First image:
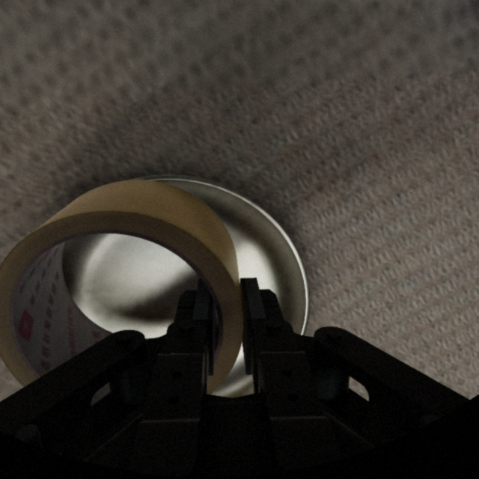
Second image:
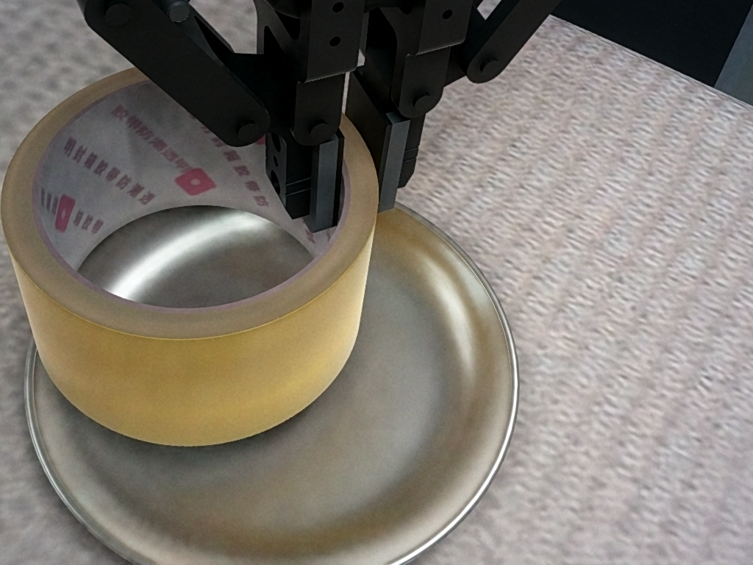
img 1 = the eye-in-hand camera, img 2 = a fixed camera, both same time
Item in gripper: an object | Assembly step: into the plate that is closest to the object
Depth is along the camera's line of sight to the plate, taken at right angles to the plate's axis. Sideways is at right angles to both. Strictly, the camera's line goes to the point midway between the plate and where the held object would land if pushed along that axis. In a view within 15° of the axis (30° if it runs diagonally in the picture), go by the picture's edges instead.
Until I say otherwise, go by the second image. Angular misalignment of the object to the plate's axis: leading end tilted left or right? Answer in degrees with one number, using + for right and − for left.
-1
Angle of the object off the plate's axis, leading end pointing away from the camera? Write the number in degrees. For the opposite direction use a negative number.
-1
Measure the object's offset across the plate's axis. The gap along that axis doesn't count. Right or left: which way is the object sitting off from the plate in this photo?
left
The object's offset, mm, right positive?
-21.2 mm
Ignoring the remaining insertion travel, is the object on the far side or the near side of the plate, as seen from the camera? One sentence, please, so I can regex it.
It is on the far side.
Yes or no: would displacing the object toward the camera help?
Yes
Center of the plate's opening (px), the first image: [174, 310]
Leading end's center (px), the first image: [141, 271]
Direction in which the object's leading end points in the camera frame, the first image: [-0.05, -0.33, 0.94]
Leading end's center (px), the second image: [200, 303]
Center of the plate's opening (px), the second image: [277, 356]
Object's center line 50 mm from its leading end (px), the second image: [194, 189]
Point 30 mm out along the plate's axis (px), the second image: [278, 296]
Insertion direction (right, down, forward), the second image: [-0.08, 0.58, 0.81]
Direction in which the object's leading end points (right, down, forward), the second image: [-0.10, 0.59, 0.80]
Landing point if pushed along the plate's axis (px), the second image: [201, 309]
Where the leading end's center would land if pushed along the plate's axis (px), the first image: [143, 268]
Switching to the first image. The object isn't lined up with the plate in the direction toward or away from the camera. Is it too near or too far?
Too near
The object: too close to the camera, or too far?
Too close
